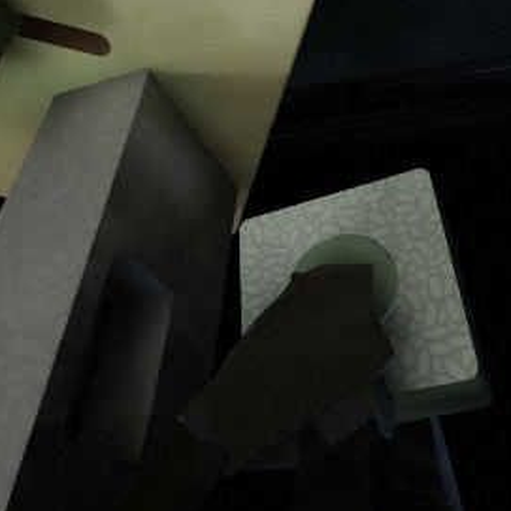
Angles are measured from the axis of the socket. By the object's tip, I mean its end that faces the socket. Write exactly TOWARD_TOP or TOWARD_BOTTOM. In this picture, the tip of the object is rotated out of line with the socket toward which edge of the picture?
TOWARD_BOTTOM
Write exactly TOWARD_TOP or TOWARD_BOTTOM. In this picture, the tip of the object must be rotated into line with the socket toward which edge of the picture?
TOWARD_TOP
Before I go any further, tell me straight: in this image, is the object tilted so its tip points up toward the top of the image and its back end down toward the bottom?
No
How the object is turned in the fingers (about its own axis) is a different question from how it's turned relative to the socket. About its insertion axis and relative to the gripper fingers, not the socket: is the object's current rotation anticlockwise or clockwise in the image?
anticlockwise
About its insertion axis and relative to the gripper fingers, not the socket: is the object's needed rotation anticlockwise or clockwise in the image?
clockwise
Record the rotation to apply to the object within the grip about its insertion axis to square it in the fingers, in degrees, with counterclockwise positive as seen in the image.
-2°
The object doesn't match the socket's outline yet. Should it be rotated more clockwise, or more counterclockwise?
It should be rotated more clockwise.
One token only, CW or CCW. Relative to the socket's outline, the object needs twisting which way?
CW
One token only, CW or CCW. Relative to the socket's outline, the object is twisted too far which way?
CCW
